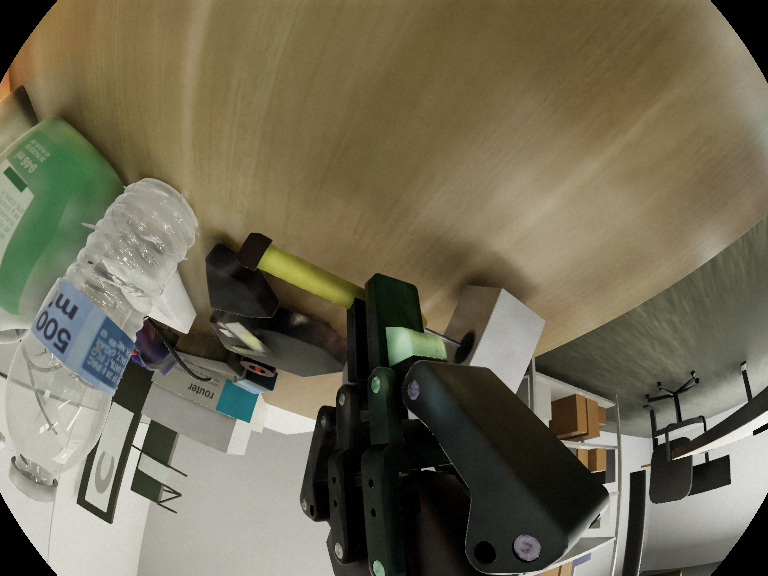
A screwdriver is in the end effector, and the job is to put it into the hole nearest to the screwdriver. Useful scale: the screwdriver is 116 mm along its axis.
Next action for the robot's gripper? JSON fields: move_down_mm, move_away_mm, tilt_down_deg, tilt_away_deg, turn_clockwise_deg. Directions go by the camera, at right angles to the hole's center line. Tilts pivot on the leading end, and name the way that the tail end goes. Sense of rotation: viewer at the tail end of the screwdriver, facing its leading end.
{"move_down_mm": 0.2, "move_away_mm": -2.6, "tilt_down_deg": -2, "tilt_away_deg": 3, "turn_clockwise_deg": 0}
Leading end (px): x=461, y=346
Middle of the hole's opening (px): x=464, y=348
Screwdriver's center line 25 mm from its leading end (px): x=426, y=330
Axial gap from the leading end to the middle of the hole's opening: 0.1 mm
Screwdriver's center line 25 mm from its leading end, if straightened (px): x=426, y=328
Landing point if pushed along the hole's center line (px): x=462, y=346
